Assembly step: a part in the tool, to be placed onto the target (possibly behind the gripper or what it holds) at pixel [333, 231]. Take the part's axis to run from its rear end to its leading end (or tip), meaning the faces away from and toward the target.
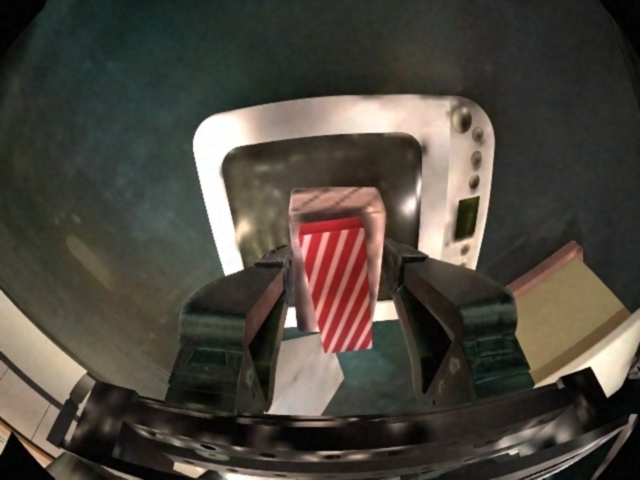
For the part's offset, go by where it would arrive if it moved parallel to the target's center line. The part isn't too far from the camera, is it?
No, it isn't.

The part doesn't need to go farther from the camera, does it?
Yes, it does.

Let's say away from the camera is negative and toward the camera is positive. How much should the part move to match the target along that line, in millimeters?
-7 mm

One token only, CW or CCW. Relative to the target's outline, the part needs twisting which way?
CCW

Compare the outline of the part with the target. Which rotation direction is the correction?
Counterclockwise

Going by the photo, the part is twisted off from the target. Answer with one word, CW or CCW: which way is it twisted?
CW

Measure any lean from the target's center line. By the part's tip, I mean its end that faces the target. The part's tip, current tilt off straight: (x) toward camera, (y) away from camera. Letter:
x

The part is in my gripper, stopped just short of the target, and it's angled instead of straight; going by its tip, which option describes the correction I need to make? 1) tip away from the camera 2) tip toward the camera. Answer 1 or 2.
1
